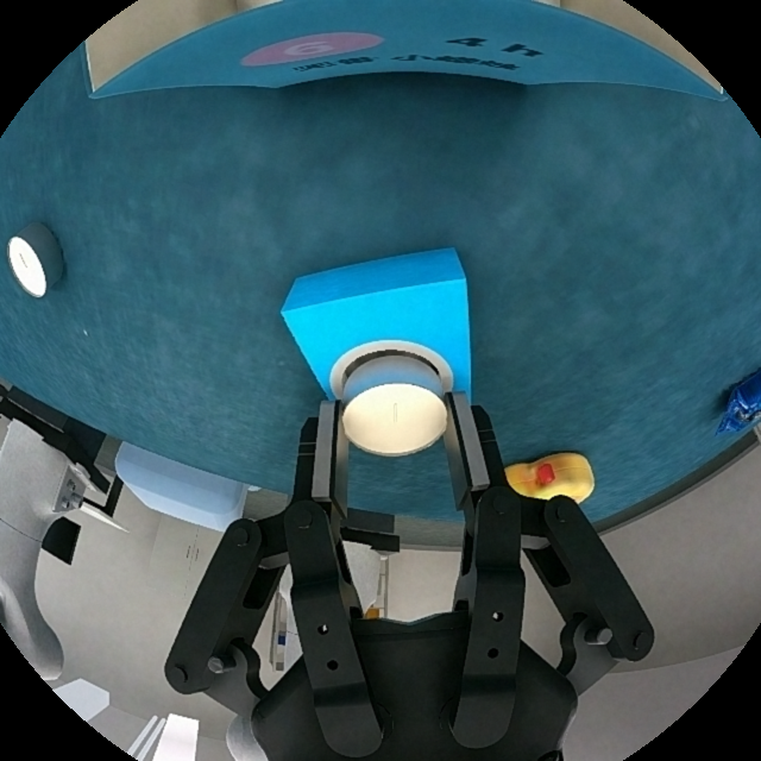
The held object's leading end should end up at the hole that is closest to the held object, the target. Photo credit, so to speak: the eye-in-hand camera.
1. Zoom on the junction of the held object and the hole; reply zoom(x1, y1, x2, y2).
zoom(260, 270, 480, 490)
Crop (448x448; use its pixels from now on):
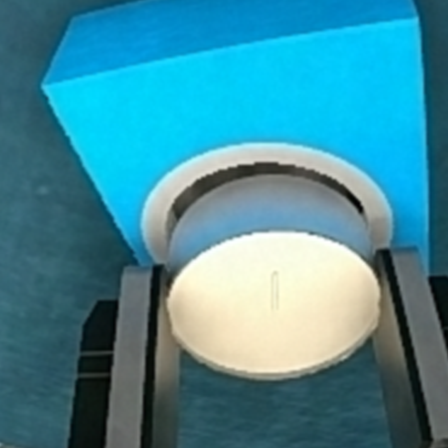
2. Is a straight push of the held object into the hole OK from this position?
No. Tilt the held object's tail end 3.4 deg left and 9.7 deg away from the camera, pivoting on its leading end. Then guide it straight in.
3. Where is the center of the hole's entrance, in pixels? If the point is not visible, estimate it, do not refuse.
(267, 237)
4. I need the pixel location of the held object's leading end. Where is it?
(270, 255)
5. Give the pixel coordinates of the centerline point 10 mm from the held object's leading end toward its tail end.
(273, 293)
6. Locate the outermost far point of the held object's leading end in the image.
(269, 322)
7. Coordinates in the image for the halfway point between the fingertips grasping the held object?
(274, 312)
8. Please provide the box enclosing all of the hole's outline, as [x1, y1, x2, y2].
[164, 163, 369, 295]
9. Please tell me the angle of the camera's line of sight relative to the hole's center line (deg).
50.2
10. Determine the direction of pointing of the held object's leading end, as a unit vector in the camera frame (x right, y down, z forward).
[-0.02, -0.63, 0.77]
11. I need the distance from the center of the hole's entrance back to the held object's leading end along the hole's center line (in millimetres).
4.2
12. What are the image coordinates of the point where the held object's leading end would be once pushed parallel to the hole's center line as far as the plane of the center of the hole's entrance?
(270, 238)
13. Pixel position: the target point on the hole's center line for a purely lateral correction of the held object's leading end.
(266, 254)
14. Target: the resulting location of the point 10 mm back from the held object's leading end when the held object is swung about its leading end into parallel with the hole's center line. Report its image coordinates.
(269, 299)
